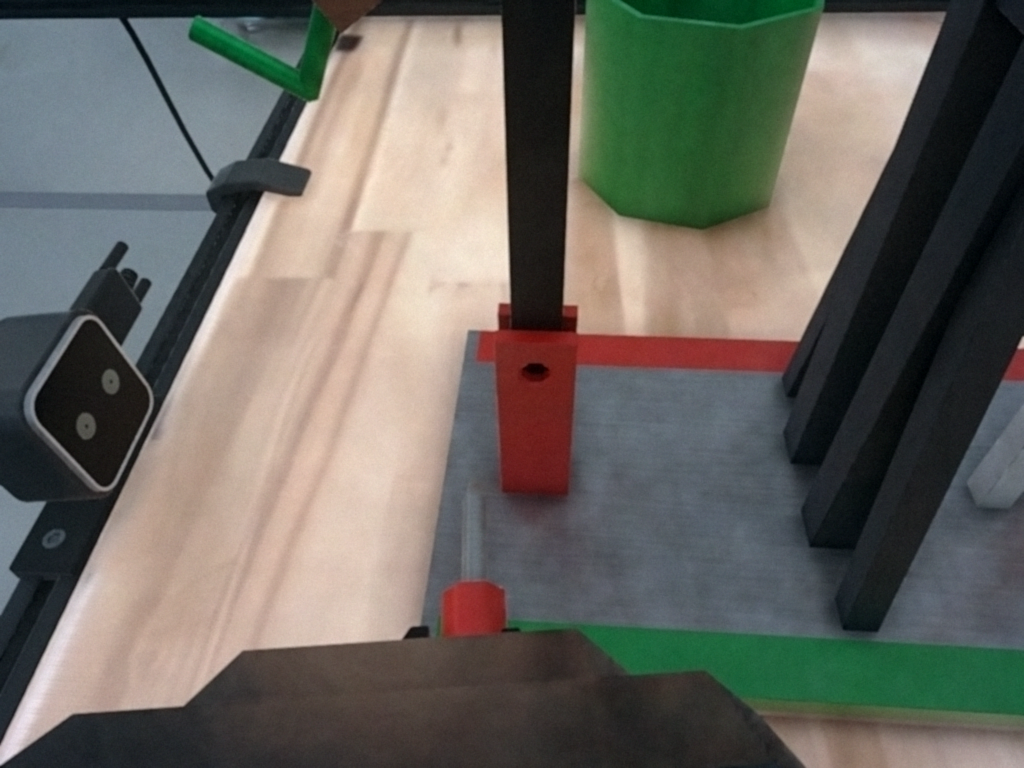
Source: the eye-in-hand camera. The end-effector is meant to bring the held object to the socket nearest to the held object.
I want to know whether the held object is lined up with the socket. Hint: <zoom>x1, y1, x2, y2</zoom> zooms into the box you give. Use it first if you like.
<zoom>330, 300, 680, 650</zoom>
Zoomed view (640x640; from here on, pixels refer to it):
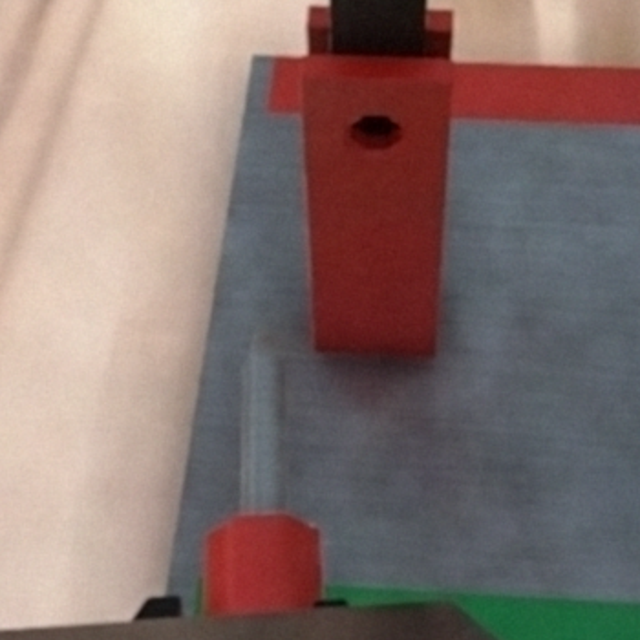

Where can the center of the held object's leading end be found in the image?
x=264, y=334

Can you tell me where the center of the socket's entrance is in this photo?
x=375, y=137

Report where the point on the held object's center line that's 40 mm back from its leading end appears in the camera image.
x=264, y=594

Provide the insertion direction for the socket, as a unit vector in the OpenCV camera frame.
[0.07, -0.73, 0.68]

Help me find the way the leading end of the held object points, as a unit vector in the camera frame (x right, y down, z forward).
[-0.04, -0.69, 0.72]

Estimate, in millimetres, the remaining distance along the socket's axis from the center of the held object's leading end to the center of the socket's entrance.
28.3 mm

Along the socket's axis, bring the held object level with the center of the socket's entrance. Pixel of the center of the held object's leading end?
x=283, y=186

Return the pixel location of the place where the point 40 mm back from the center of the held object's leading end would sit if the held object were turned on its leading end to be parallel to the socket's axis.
x=230, y=603

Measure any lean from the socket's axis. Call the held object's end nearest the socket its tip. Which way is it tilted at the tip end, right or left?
left

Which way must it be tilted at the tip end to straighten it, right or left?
right

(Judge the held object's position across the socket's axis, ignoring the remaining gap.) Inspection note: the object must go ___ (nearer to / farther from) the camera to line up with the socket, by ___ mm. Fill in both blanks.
Nearer to, 13.0 mm

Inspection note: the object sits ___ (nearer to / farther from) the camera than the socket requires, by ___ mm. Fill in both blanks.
Farther from, 13.0 mm

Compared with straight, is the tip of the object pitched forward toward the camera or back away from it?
The tip is pitched back away from the camera.

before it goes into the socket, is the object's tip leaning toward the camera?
no

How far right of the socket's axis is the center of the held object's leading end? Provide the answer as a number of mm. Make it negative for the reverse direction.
-13.2

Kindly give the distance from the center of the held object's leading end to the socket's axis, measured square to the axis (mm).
18.6 mm
